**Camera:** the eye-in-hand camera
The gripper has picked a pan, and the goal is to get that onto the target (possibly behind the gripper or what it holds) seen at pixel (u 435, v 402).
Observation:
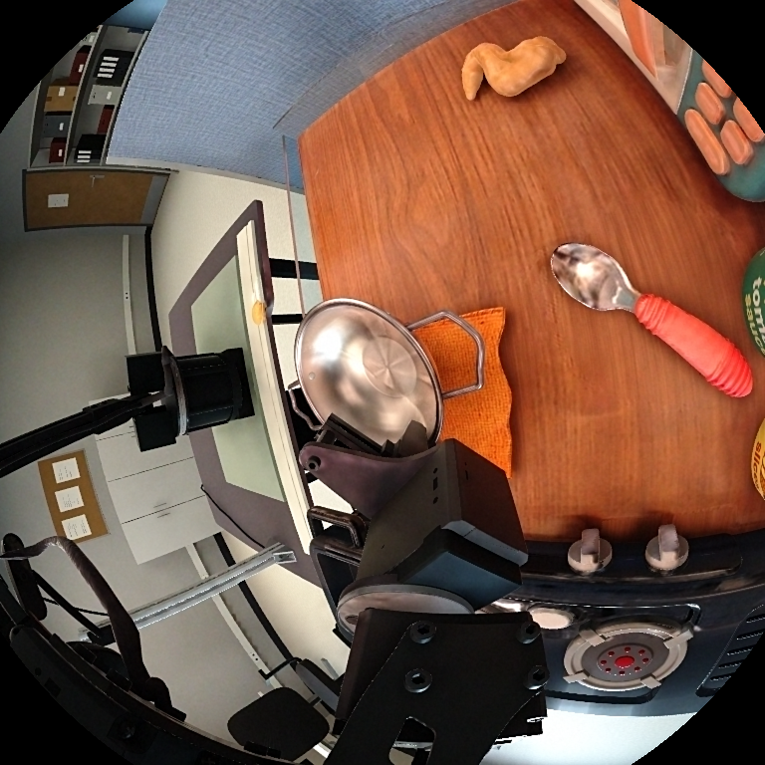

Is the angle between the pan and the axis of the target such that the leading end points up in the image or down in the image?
Up
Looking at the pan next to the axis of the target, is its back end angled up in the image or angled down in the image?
Down
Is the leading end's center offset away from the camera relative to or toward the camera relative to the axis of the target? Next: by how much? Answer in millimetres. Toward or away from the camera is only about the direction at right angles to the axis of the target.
7.6 mm away
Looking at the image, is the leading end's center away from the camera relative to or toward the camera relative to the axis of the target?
Away
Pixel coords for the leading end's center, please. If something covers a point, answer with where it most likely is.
[388, 367]
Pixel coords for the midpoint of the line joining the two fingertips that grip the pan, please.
[419, 440]
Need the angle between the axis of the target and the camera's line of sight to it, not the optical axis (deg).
32
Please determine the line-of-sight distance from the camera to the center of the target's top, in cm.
20.4 cm
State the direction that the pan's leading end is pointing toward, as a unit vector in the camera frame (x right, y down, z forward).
[0.57, -0.43, 0.70]
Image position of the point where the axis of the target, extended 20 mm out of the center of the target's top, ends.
[418, 410]
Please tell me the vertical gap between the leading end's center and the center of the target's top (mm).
25.6
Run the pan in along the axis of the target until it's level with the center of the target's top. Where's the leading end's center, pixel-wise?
[412, 362]
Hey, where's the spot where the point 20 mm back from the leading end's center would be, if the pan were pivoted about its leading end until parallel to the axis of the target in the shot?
[366, 372]
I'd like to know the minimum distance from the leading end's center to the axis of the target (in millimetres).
30.4
